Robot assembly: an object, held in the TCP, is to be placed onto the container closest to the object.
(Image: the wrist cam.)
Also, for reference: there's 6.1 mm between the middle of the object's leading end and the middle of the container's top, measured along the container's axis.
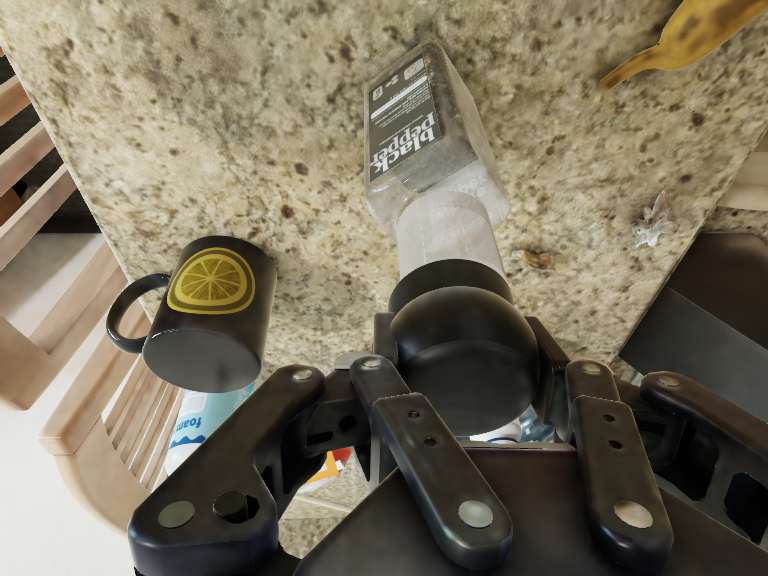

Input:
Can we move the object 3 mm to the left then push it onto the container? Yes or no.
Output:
No. That move goes the wrong way. Tilt the object's back end 9 degrees further from the camera, pivoting on its leading end. Shift the object 3 mm to the right. Then guide it straight on.
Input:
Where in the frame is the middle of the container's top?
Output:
[454, 295]
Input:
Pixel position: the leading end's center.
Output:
[449, 309]
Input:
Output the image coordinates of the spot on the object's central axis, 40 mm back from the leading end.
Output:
[462, 391]
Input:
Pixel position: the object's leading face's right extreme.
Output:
[512, 298]
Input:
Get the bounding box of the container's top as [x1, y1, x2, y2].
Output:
[401, 257, 508, 328]
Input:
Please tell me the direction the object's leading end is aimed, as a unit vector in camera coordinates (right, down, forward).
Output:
[0.00, -0.62, 0.78]
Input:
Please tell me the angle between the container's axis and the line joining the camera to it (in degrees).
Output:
49 degrees
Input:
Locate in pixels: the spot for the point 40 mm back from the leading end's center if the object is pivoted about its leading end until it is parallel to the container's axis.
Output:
[464, 402]
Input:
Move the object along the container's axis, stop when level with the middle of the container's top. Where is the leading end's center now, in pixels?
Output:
[447, 297]
